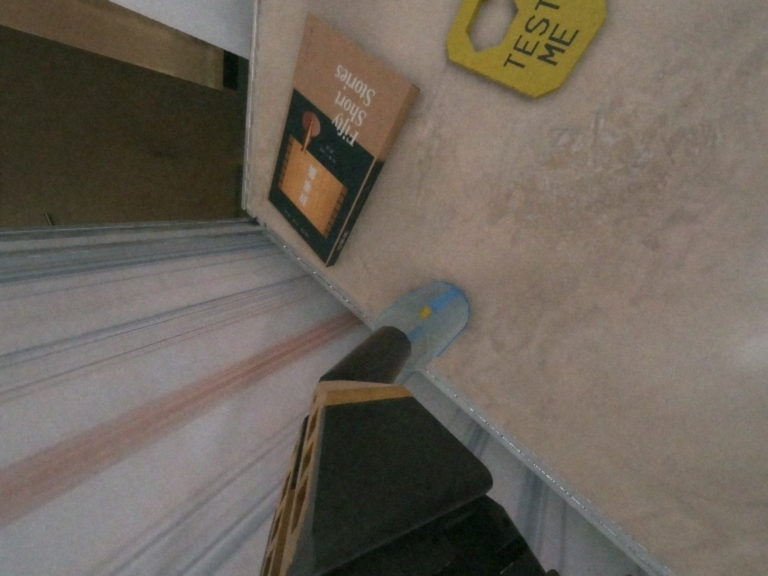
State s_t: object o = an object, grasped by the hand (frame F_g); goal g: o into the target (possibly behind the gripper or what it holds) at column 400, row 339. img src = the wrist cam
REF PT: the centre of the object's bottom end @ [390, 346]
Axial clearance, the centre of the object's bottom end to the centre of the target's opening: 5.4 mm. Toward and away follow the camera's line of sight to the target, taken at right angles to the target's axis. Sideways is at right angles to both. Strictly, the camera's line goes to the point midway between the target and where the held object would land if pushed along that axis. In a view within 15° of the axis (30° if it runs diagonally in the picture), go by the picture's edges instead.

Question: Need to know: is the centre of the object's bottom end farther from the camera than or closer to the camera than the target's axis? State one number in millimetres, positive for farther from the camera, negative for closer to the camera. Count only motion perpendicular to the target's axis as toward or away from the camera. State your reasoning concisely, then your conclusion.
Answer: Leading end at [390, 346], target at [400, 339]
Gap along the axis ≈ 5.4 mm
Pushed straight in, it lands at [394, 343]
Its miss has a component of 6.7 px farther from the camera
Scale that way ≈ 0.98 px/mm
Offset = 6.7 / 0.98 = 6.8 mm
Final answer: +6.8
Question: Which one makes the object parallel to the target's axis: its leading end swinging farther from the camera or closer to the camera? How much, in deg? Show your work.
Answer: Leading end at [390, 346]
30 mm back along its center line: [373, 365]
If it were straight, that would be at [364, 366]
The difference has a component of 7.1 px closer to the camera
At about 1.0 px/mm, that's 7.1 / 1.0 = 7.1 mm
Its tail end leans asin(7.1 / 30) = 14° that way, so its leading end points farther from the camera
Final answer: 14° closer
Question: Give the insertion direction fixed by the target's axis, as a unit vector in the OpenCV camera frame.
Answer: [0.59, -0.25, 0.76]
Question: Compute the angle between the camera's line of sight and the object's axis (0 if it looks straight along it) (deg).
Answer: 32
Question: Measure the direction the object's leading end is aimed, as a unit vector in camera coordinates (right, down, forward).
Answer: [0.37, -0.20, 0.91]
